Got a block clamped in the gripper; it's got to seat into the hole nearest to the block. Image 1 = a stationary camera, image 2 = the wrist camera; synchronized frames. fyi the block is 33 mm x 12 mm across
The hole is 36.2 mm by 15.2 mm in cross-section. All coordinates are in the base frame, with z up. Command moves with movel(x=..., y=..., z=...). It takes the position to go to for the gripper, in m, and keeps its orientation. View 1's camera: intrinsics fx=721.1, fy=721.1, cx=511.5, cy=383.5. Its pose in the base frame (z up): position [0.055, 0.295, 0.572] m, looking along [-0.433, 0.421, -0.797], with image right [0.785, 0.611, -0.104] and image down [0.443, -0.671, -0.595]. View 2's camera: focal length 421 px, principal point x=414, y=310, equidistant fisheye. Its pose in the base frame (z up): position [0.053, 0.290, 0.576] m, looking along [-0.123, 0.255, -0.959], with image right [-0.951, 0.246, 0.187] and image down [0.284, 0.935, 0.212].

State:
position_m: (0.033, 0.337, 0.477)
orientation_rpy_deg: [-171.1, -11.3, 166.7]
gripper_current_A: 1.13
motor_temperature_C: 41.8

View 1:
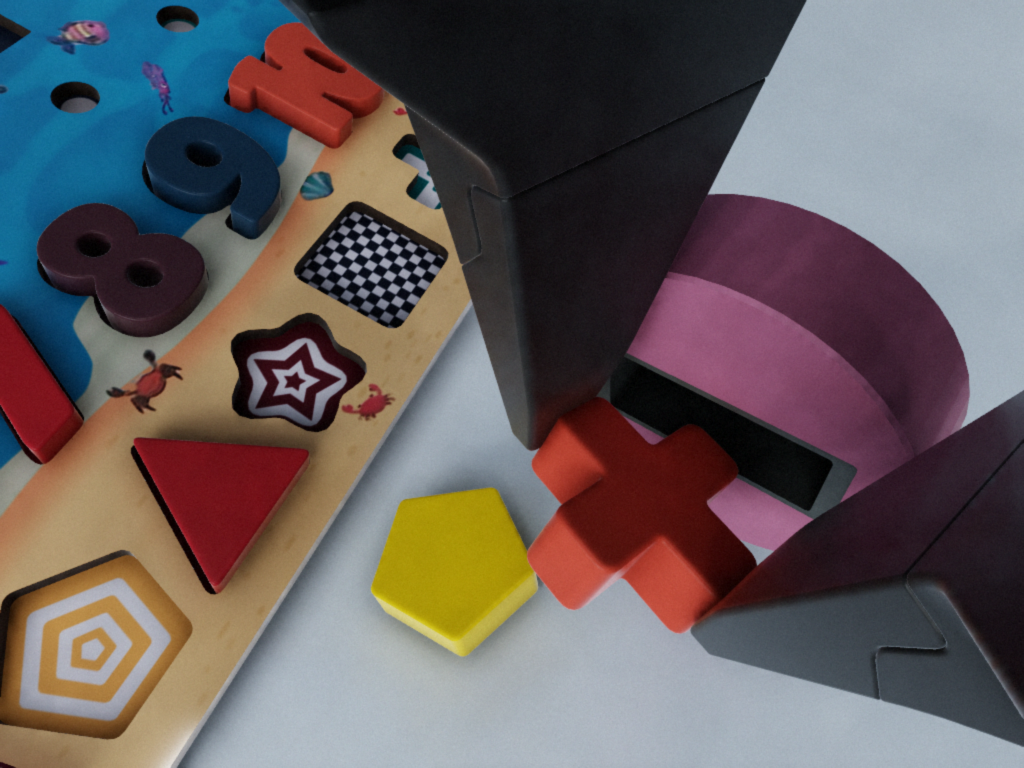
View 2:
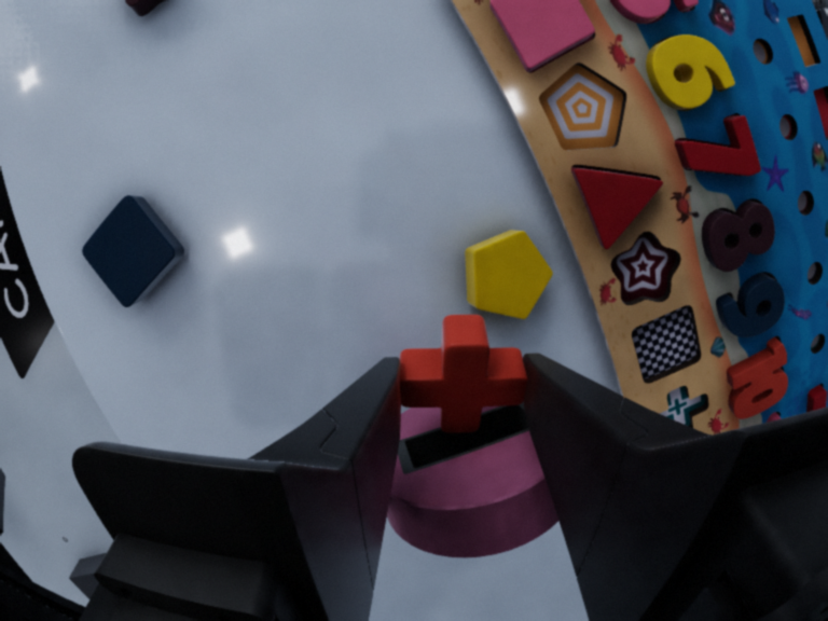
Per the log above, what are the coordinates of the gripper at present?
(0.033, 0.337, 0.477)
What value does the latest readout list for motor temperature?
41.8 C
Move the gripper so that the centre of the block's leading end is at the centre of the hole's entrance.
movel(x=0.032, y=0.341, z=0.481)
